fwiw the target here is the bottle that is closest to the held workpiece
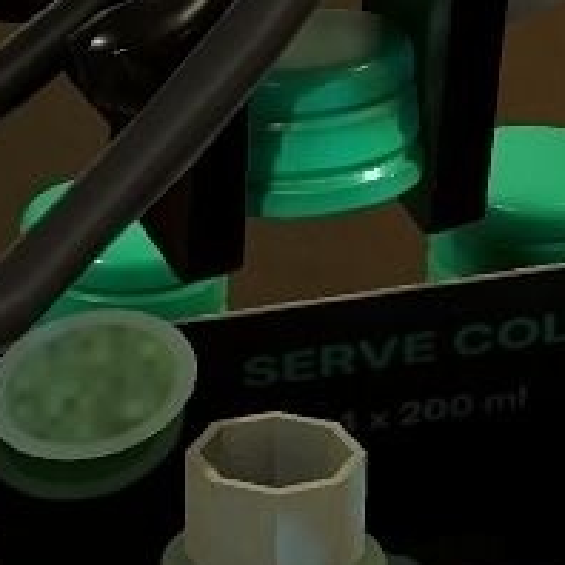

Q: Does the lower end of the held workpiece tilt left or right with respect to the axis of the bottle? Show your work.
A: Lower end at (310, 181)
10 mm back along its center line: (302, 97)
If it were straight, that would be at (312, 100)
The difference has a component of 9.7 px left
At about 8.93 px/mm, that's 9.7 / 8.93 = 1.1 mm
Its rear end leans asin(1.1 / 10) = 6° that way, so its lower end points right
So: Right

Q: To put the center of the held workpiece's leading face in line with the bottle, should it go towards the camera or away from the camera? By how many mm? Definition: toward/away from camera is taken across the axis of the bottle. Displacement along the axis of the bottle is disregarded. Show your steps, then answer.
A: Lower end at (310, 181), bottle at (276, 452)
Gap along the axis ≈ 36.2 mm
Pushed straight on, it lands at (305, 464)
Its miss has a component of 12.0 px towards the camera
Scale that way ≈ 4.02 px/mm
Offset = 12.0 / 4.02 = 3.0 mm
So: Away, 3.0 mm

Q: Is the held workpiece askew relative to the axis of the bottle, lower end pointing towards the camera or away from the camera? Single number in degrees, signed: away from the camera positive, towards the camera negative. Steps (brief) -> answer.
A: Lower end at (310, 181)
10 mm back along its center line: (302, 97)
If it were straight, that would be at (312, 100)
The difference has a component of 4.1 px away from the camera
At about 3.66 px/mm, that's 4.1 / 3.66 = 1.1 mm
Its rear end leans asin(1.1 / 10) = 6° that way, so its lower end points towards the camera
So: -6
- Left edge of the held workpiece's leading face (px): (196, 190)
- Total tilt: 9°
